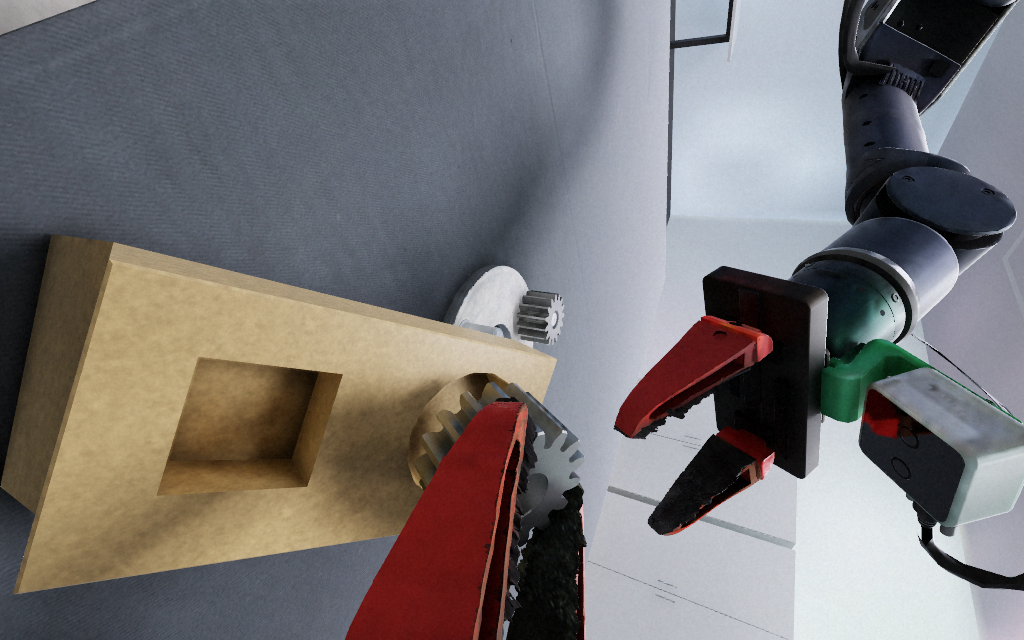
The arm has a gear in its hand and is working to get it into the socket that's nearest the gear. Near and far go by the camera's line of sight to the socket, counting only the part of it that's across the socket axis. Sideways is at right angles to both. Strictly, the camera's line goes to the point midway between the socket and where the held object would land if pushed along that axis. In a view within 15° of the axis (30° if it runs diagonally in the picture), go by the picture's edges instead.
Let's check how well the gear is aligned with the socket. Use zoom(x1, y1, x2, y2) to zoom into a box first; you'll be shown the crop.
zoom(300, 270, 590, 560)
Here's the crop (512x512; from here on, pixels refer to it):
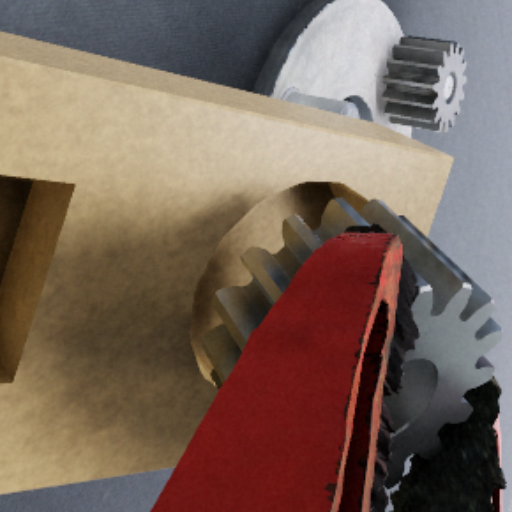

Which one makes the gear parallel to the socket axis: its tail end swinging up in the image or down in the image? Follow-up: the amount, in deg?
11° up

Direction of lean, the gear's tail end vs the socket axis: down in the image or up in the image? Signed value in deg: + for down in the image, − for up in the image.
11

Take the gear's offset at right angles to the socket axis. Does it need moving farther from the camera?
Yes.

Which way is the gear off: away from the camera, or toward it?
toward

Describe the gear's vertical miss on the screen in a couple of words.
Too far up

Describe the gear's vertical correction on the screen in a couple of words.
Move it down

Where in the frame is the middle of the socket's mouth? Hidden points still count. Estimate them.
x=296, y=290

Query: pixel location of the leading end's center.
x=316, y=300

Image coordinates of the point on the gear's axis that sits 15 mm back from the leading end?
x=361, y=357

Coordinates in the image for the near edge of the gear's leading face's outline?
x=246, y=247

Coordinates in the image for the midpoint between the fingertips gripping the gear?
x=408, y=315

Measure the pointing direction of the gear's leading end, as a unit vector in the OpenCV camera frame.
[-0.54, -0.42, 0.73]

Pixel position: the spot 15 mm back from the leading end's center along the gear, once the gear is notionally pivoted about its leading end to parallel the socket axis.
x=370, y=342

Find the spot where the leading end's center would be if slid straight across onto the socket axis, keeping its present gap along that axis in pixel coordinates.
x=325, y=313
